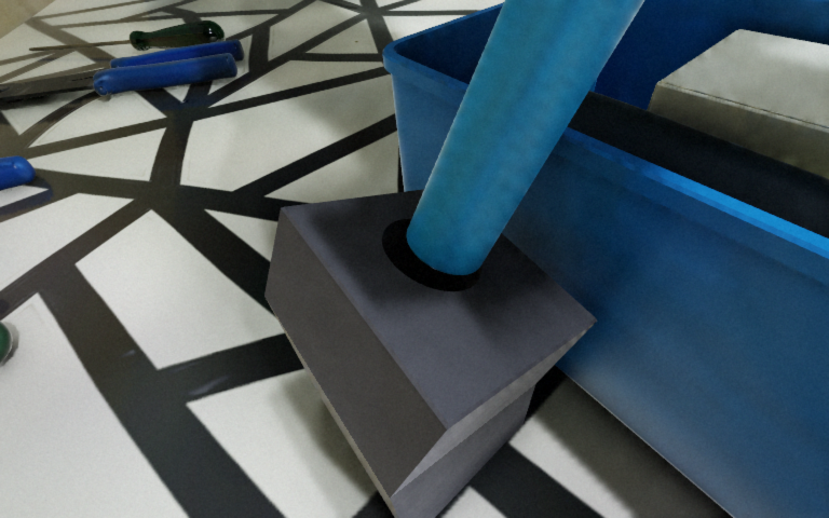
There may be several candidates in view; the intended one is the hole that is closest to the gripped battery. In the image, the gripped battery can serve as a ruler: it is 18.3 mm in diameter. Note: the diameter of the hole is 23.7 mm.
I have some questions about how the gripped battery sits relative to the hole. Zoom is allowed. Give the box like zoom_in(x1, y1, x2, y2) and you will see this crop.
zoom_in(230, 0, 670, 440)
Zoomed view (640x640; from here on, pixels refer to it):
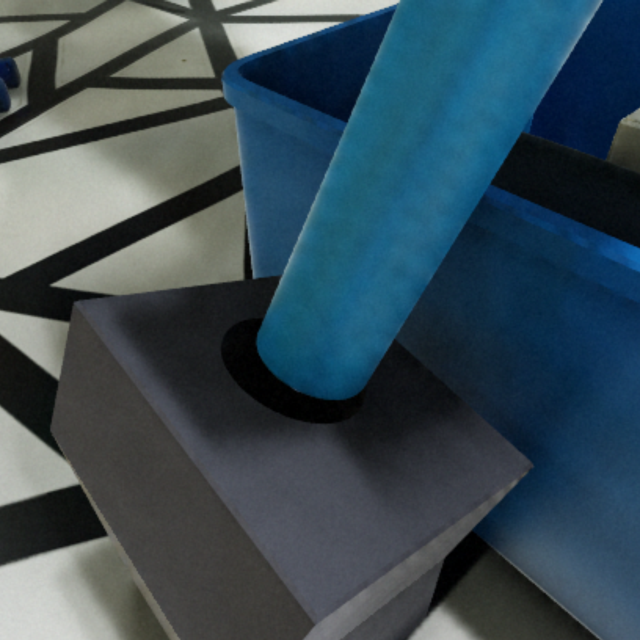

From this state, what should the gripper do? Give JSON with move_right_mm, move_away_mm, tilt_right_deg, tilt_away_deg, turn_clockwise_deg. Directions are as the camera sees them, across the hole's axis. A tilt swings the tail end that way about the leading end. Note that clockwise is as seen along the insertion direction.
{"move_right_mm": -1.7, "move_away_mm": -1.8, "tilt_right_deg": 0, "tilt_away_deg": 1, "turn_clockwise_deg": 0}

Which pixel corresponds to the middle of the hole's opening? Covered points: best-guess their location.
[294, 366]

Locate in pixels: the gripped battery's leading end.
[310, 359]

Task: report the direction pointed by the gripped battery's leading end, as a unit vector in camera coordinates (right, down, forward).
[-0.34, 0.72, 0.61]

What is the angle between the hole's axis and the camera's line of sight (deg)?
55

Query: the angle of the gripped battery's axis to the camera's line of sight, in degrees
56

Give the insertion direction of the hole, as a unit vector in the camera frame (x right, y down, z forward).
[-0.35, 0.72, 0.60]

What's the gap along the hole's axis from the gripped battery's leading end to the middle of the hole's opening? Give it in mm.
1.3 mm

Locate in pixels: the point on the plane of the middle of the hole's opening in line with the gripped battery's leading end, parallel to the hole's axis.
[307, 366]
